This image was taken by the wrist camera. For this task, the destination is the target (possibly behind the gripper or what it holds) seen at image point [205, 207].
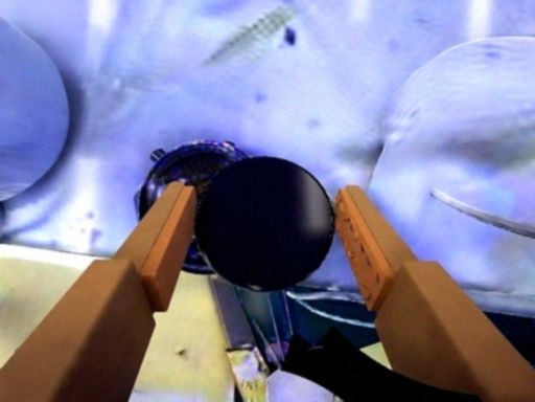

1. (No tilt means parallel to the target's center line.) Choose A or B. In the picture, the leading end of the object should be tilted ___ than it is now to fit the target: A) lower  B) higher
B

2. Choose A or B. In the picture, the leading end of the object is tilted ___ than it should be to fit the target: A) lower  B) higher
A

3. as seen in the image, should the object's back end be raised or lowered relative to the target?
it should be lowered.

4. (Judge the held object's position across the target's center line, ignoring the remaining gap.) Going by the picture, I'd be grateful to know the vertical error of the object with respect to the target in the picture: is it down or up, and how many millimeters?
Down, 4 mm

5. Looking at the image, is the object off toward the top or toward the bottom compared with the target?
It's off toward the bottom of the image.

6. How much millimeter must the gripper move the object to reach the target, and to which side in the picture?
22 mm to the left

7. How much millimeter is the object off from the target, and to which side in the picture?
22 mm to the right
